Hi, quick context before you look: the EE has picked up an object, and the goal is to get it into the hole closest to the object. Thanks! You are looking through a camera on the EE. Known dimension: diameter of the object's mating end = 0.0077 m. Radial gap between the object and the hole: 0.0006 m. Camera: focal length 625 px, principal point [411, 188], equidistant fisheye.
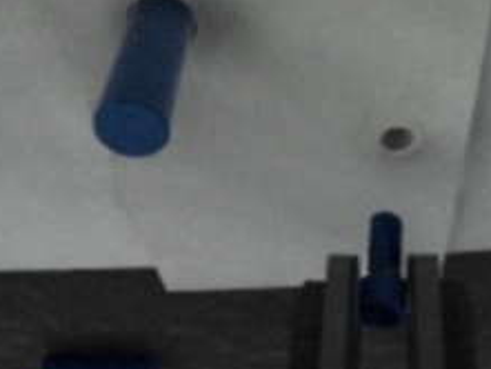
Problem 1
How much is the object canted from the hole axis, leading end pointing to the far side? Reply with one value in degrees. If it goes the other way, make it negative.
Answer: 1.9
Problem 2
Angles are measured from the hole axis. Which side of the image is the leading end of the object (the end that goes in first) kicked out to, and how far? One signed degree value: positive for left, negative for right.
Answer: -7.1°
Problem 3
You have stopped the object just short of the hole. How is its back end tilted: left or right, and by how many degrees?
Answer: Left, 7.1°
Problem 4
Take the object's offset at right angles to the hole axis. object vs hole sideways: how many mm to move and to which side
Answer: 5.6 mm, right
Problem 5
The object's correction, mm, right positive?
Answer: 5.6 mm
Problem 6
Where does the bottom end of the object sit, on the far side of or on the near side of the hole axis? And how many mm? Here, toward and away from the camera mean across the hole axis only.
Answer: near side, 3.3 mm
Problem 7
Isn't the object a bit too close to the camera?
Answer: Yes
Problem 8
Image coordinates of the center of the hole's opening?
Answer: [397, 139]
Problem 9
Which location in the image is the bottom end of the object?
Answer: [386, 221]
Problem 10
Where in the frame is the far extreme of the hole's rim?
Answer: [398, 150]
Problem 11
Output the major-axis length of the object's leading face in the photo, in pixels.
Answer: 32 px
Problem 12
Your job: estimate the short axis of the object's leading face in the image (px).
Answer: 20 px
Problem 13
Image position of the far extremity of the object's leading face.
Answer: [387, 230]
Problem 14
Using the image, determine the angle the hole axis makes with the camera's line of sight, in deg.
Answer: 46.0°
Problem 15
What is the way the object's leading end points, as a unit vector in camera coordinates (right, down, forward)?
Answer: [0.01, -0.75, 0.66]
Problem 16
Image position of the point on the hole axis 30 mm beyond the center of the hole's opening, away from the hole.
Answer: [409, 226]
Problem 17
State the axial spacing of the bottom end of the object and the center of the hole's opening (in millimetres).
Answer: 29.8 mm
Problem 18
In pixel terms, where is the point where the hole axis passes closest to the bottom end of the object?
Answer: [409, 225]
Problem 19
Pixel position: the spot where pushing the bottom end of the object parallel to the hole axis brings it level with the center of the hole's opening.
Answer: [376, 134]
